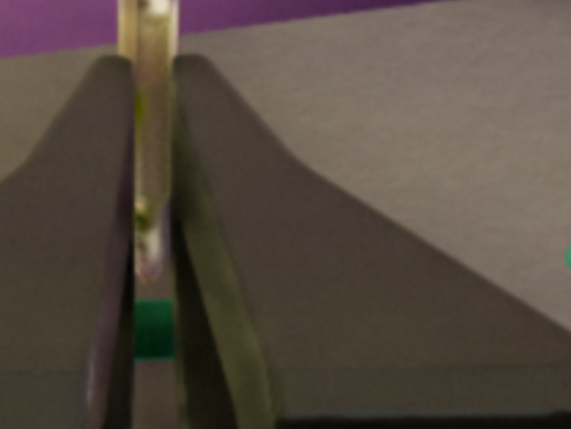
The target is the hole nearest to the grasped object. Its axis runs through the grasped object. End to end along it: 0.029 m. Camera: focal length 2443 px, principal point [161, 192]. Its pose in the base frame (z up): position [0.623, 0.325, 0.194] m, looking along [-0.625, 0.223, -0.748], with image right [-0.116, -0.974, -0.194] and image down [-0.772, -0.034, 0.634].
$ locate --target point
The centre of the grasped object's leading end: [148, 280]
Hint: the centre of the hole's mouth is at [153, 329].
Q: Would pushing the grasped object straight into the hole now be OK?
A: Not yet. Tilt the grasped object's tail end 7° nearer to the camera, pivoting on its leading end. Move the grasped object 2.1 mm further from the camera. Then push it straight in.
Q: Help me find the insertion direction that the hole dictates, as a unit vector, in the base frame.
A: [-0.99, 0.15, 0.00]
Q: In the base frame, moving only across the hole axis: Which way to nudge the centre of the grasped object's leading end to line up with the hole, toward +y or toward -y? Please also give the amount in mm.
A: -y, 0.2 mm
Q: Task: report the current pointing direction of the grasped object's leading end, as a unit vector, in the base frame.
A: [-0.99, 0.10, 0.12]
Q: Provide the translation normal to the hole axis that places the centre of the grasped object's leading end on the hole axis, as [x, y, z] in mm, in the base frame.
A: [0.0, -0.2, -2.1]
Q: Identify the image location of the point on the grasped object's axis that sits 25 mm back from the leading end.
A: [149, 30]
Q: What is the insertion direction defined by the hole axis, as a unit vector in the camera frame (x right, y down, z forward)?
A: [-0.03, 0.76, 0.65]
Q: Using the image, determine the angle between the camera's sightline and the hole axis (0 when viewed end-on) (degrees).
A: 46°
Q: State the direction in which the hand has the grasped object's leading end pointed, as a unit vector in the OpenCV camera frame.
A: [-0.01, 0.84, 0.55]
